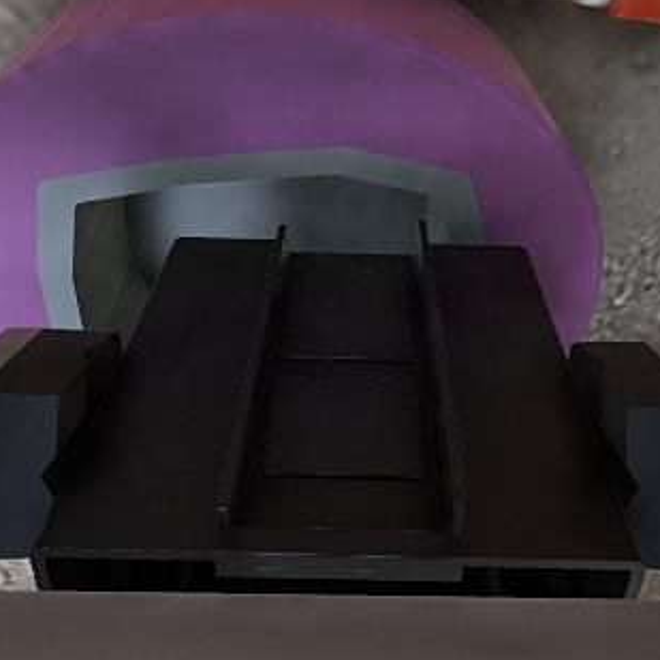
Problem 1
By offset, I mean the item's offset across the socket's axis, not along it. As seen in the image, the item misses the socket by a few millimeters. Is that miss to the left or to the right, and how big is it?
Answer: To the right, 16.1 mm

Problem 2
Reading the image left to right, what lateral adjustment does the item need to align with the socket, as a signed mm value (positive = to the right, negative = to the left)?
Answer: -16.1 mm

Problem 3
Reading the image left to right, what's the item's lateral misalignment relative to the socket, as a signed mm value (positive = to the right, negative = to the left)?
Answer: +16.1 mm

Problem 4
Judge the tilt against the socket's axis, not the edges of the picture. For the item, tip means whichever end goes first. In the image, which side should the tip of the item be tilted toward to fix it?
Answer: Left

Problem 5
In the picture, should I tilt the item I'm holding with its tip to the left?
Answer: Yes

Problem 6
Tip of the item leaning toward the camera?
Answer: No

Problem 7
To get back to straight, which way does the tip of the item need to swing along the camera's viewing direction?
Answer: Toward the camera

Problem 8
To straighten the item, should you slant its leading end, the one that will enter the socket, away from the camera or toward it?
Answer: toward

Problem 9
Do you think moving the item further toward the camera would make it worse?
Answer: No

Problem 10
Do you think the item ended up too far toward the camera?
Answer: No
